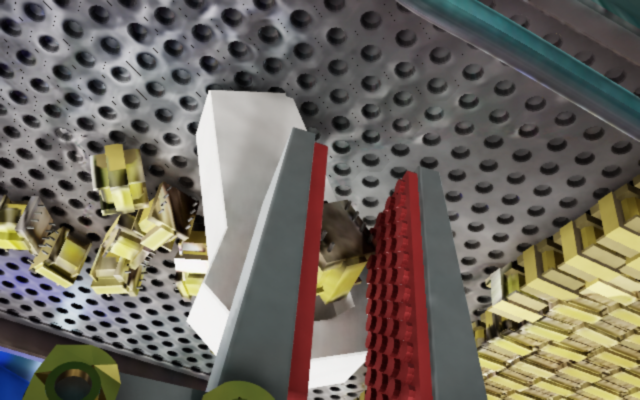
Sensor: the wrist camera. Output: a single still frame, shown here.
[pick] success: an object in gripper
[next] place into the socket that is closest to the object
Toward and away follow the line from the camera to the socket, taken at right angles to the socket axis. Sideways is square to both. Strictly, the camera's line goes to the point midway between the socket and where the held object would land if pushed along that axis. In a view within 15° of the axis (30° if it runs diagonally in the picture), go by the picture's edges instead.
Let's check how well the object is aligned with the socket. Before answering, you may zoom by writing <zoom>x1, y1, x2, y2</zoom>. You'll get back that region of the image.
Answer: <zoom>200, 210, 380, 390</zoom>
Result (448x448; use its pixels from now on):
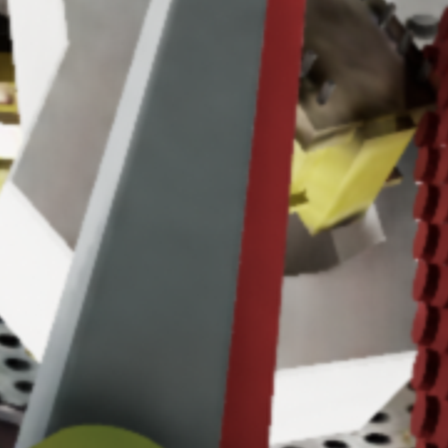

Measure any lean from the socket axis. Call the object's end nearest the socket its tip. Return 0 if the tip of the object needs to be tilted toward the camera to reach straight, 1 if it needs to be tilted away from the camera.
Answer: 1

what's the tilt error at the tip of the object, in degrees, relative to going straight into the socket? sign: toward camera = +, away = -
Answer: +8°

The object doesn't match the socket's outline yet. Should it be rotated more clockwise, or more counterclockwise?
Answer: It should be rotated more clockwise.

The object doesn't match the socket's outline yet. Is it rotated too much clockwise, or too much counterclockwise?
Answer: It's rotated too much counterclockwise.
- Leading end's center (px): (288, 150)
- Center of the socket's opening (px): (256, 160)
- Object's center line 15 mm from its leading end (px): (346, 40)
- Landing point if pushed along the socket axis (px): (275, 170)
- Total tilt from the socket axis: 9°
